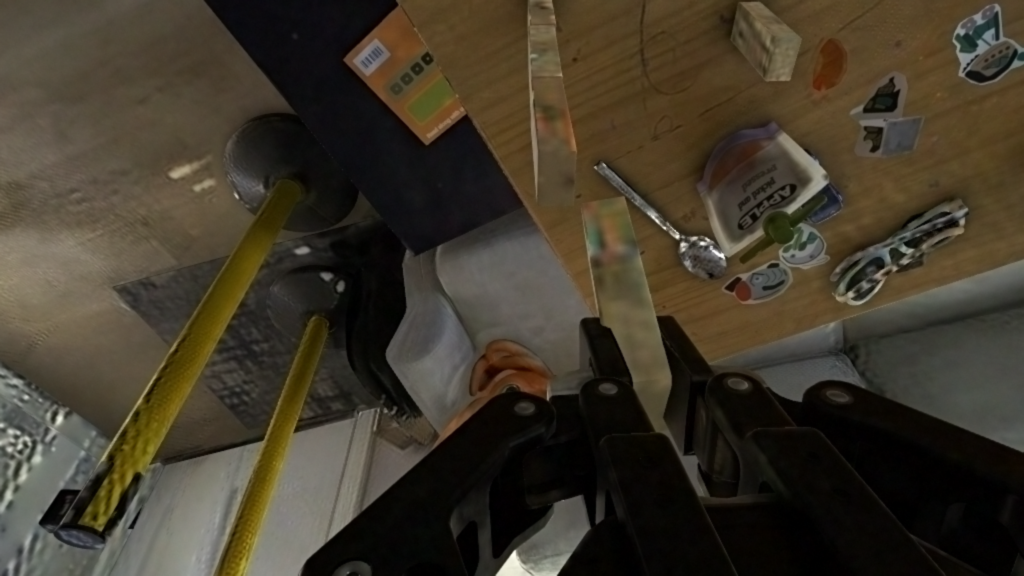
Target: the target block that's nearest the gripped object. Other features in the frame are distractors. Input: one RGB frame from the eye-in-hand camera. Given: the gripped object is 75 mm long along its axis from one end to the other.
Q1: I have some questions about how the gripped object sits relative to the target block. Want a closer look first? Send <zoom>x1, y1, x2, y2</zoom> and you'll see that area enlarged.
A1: <zoom>410, 60, 790, 440</zoom>
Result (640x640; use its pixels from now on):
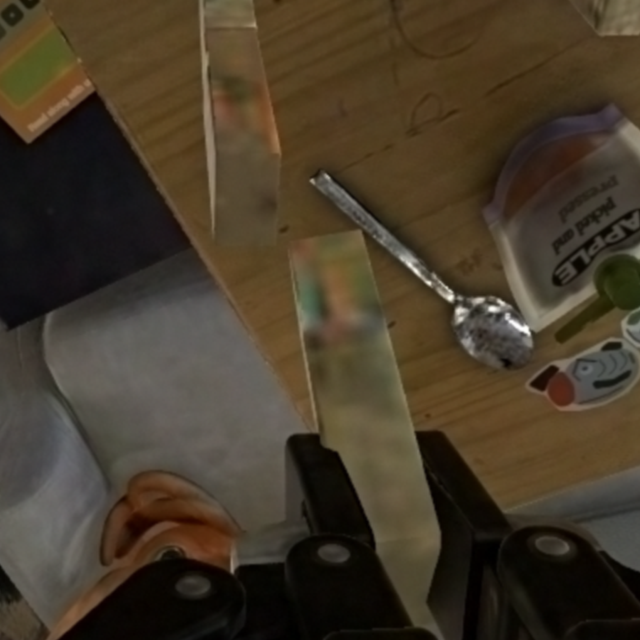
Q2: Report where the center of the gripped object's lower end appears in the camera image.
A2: (328, 281)
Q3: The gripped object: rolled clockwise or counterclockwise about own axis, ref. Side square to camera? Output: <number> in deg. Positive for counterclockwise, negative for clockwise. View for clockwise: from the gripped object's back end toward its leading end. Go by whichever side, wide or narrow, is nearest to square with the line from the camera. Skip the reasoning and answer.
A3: -5
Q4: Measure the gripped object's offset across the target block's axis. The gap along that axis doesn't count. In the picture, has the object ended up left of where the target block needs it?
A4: No
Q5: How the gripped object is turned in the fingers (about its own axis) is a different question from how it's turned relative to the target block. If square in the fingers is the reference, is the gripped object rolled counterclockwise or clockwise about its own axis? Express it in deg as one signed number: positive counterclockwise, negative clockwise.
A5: 11
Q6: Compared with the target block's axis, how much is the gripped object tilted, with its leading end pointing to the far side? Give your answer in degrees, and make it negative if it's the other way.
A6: -4
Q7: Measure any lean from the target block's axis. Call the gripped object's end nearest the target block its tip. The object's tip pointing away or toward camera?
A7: toward
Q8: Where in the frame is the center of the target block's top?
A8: (246, 202)
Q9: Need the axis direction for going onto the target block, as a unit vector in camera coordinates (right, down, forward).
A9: [0.00, -0.65, 0.76]
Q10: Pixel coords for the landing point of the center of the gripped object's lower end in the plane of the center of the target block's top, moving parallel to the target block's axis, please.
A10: (311, 201)
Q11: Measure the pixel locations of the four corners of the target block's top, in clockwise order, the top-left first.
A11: (214, 153), (282, 152), (276, 247), (213, 248)
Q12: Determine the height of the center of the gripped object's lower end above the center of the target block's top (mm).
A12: 32.6
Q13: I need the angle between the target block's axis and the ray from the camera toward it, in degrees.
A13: 31
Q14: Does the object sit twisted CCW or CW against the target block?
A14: It sits twisted 10° CCW.
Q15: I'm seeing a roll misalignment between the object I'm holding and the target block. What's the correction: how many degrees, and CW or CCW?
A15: 10° CW
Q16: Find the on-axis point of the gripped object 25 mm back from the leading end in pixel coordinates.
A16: (346, 363)
